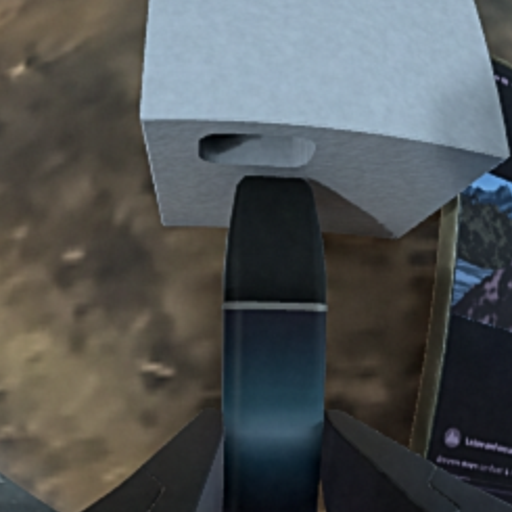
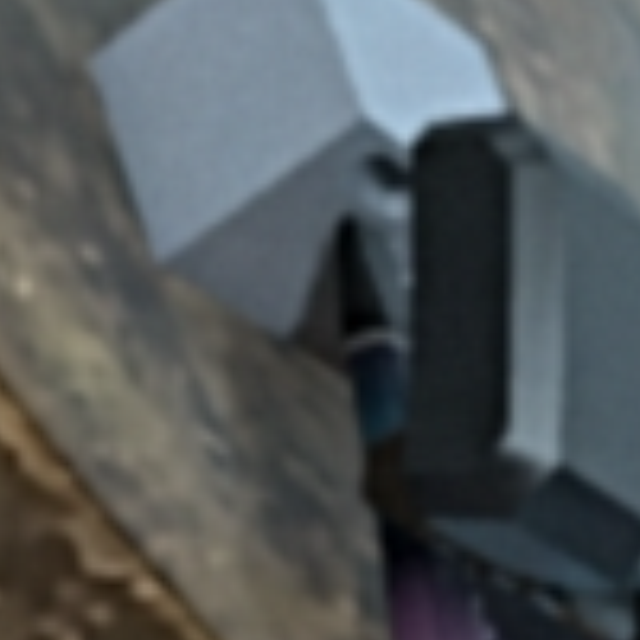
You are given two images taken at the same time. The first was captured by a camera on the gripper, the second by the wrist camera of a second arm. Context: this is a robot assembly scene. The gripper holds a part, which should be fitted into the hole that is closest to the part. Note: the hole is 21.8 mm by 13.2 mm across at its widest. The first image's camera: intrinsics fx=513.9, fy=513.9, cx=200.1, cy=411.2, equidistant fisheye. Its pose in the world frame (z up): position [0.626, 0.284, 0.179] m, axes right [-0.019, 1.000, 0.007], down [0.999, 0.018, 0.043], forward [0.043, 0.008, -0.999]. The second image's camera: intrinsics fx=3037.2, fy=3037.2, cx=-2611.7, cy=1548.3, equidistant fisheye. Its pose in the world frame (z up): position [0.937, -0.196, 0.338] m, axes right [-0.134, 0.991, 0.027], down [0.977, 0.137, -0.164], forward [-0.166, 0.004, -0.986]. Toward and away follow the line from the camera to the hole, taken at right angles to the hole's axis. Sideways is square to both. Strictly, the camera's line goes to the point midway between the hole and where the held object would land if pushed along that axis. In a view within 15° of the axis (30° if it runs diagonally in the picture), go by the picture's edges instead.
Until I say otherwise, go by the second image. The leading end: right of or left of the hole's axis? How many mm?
Left, 8 mm

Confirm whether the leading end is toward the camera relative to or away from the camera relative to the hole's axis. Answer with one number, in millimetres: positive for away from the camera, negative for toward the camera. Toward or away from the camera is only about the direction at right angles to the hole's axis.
10

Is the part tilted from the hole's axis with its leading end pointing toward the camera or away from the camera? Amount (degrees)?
Toward, 4°

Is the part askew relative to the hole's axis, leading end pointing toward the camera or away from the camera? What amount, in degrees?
Toward, 4°

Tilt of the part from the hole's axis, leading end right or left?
Right
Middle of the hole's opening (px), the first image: x=255, y=150
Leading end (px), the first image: x=273, y=179
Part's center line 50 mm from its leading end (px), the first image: x=272, y=415
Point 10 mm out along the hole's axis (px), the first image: x=256, y=198
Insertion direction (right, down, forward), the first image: [0.02, -1.00, -0.04]
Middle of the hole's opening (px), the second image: x=385, y=185
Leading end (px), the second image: x=361, y=227
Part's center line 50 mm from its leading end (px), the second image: x=410, y=474
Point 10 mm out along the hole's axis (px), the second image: x=401, y=231
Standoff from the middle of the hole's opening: 1 mm
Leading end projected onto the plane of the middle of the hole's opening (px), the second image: x=360, y=223
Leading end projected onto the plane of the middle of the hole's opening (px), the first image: x=273, y=175

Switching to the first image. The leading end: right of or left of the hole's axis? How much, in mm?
Right, 3 mm

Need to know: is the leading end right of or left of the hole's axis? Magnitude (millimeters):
Right, 3 mm
